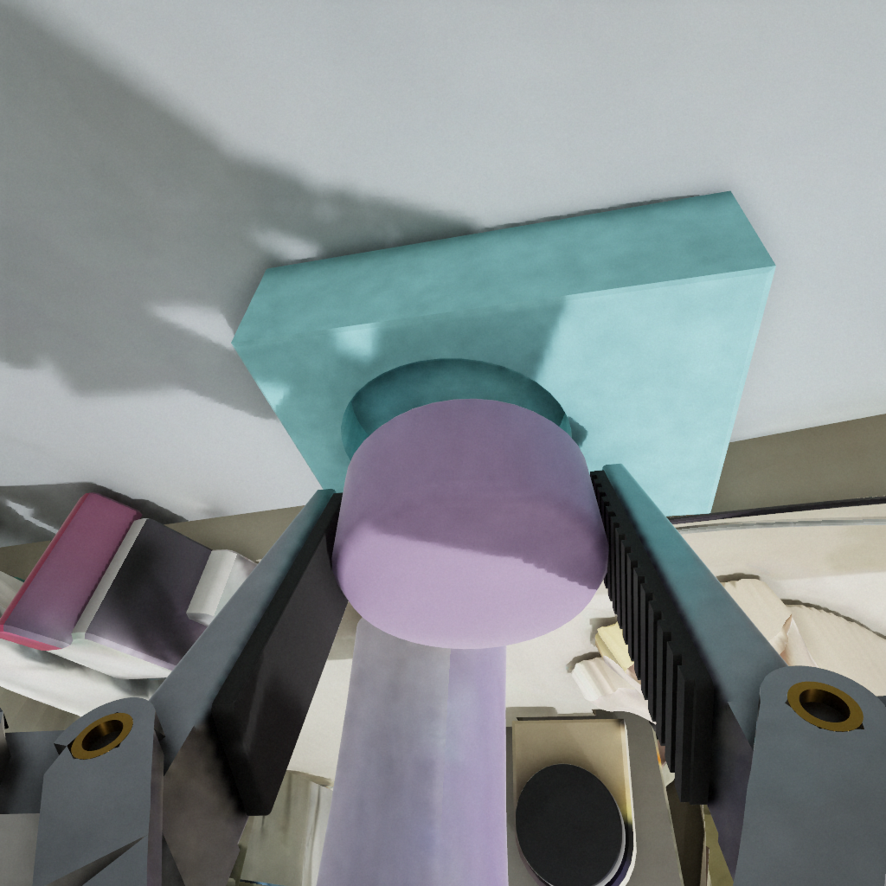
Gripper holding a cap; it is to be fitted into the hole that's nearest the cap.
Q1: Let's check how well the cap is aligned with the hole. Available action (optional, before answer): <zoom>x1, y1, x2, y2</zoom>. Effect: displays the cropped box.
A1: <zoom>260, 290, 680, 710</zoom>
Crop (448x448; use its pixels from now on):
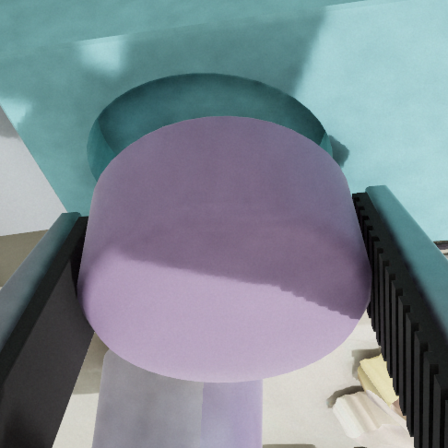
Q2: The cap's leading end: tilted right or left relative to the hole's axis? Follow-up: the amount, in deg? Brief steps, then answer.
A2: Leading end at (220, 212)
20 mm back along its center line: (223, 288)
If it were straight, that would be at (217, 294)
The difference has a component of 6.3 px right
At about 5.1 px/mm, that's 6.3 / 5.1 = 1.2 mm
Its back end leans asin(1.2 / 20) = 3° that way, so its leading end points left
Final answer: 3° left
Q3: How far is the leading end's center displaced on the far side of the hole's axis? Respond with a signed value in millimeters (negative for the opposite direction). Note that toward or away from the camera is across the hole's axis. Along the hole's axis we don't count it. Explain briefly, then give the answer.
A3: Leading end at (220, 212), hole at (208, 166)
Gap along the axis ≈ 12.9 mm
Pushed straight in, it lands at (222, 167)
Its miss has a component of 0.5 px away from the camera
Scale that way ≈ 2.76 px/mm
Offset = 0.5 / 2.76 = 0.2 mm
Final answer: +0.2
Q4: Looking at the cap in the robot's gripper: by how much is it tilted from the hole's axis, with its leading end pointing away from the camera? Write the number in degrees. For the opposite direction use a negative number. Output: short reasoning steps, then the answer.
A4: If it were straight, the cap would be seen about 54° from end-on
It's seen about 48° from end-on
Its back end leans 54 - 48 = 6° toward the camera, so its leading end points away from the camera
Final answer: +6
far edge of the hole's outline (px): (205, 234)
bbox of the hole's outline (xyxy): [87, 73, 332, 234]
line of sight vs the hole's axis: 50°
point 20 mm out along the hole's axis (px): (204, 238)
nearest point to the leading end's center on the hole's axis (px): (205, 210)
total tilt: 7°
